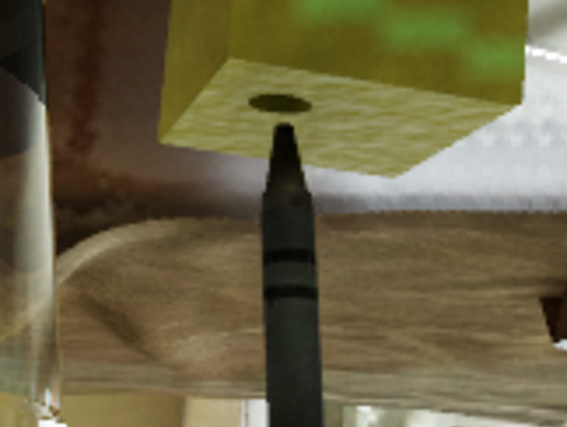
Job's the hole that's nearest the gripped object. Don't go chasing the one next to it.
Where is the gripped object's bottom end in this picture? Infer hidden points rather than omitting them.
[283, 123]
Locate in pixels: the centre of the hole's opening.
[280, 104]
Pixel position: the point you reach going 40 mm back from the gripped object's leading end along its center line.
[293, 375]
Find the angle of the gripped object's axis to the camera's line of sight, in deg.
64°
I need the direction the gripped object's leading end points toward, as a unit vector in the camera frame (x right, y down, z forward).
[0.00, -0.95, 0.30]
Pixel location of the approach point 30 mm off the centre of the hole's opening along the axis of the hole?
[264, 297]
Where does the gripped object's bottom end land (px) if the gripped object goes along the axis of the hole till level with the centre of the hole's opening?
[285, 108]
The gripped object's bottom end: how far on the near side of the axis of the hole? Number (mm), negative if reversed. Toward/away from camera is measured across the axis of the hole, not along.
-1.7
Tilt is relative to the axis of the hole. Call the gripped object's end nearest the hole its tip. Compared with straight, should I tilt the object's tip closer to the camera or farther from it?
Closer to the camera.
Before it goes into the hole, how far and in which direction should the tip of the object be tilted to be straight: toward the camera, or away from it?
8° toward the camera
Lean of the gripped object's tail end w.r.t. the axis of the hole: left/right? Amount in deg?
right, 6°
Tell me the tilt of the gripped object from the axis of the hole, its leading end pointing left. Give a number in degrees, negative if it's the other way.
6
